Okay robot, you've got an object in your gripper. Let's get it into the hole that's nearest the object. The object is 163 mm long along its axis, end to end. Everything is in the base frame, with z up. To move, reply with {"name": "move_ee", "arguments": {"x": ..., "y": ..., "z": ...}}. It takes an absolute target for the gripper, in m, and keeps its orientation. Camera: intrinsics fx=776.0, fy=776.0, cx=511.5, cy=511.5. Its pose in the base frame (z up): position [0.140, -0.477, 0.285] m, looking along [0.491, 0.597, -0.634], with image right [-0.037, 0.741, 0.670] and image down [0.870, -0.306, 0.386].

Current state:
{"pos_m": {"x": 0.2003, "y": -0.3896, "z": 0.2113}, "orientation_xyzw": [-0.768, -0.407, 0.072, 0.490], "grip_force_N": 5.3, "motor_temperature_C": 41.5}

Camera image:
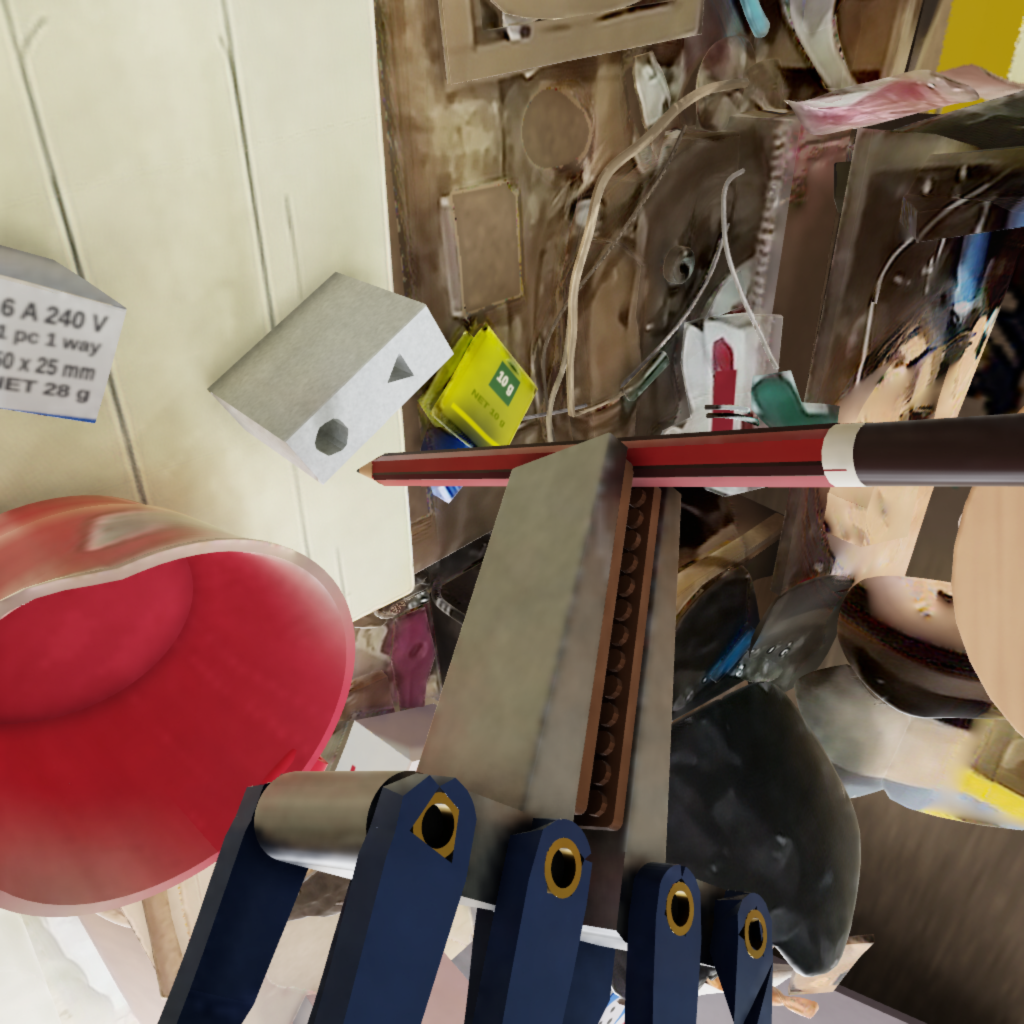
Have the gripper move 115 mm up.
{"name": "move_ee", "arguments": {"x": 0.2003, "y": -0.3896, "z": 0.3263}}
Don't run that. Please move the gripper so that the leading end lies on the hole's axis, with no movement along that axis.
{"name": "move_ee", "arguments": {"x": 0.1976, "y": -0.3866, "z": 0.2113}}
